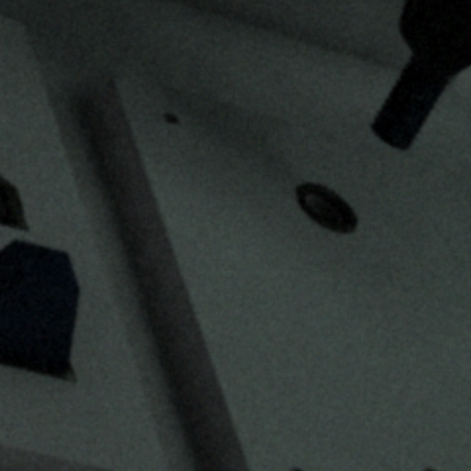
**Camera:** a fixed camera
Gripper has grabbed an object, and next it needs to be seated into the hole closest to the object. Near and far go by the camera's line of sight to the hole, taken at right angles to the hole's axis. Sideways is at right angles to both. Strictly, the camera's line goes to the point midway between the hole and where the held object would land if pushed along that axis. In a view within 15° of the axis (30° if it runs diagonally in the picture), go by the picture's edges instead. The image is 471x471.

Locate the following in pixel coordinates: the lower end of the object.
(389, 137)

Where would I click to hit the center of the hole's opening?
(326, 207)

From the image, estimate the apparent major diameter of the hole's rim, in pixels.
50 px

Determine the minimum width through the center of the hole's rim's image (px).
24 px

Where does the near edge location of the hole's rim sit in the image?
(319, 216)

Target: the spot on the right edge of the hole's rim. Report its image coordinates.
(346, 221)

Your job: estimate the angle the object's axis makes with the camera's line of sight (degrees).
72.6 deg

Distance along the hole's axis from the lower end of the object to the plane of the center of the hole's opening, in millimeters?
20.1 mm

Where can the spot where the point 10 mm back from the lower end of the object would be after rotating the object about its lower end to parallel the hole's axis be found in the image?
(418, 95)

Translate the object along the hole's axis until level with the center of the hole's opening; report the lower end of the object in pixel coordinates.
(331, 220)

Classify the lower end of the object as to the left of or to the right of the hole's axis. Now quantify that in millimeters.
right, 2.1 mm

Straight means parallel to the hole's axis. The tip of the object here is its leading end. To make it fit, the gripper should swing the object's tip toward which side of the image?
Left

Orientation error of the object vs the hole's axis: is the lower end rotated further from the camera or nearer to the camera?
nearer

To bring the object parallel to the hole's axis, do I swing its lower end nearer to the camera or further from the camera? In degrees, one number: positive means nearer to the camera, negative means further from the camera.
-9.4

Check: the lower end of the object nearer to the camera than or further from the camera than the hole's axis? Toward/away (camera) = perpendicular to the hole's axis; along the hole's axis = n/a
nearer

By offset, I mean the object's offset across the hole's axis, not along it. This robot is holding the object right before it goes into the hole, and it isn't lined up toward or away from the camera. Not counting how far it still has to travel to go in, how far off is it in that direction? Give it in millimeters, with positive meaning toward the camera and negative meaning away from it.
+2.8 mm
